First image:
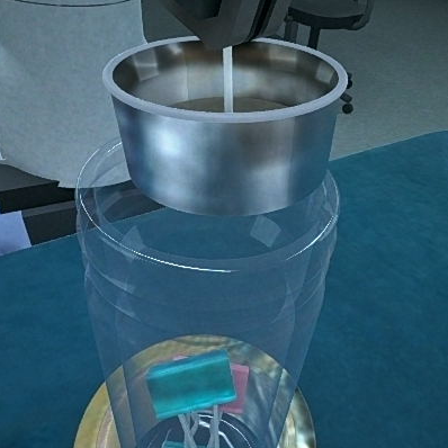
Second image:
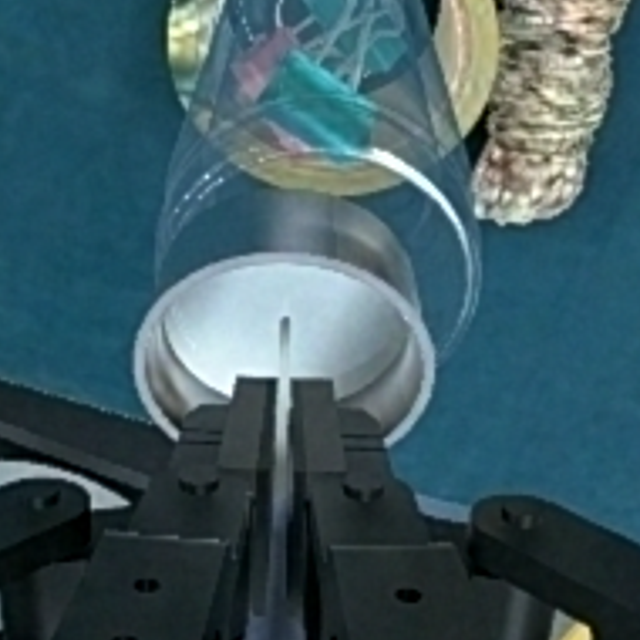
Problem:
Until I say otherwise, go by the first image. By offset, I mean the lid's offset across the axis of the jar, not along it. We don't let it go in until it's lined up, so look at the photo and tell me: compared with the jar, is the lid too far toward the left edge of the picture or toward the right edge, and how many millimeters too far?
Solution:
Toward the right edge, 3 mm

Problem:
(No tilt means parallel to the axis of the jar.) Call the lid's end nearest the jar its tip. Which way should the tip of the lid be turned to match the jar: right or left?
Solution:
Left

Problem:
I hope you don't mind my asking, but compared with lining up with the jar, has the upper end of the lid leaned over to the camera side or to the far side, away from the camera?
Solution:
Far side

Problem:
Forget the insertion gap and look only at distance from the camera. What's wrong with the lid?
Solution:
Too far from the camera.

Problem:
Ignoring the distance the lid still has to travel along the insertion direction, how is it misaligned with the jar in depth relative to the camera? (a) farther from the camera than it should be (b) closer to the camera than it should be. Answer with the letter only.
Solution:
a

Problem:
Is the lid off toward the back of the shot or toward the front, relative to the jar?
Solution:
Toward the back
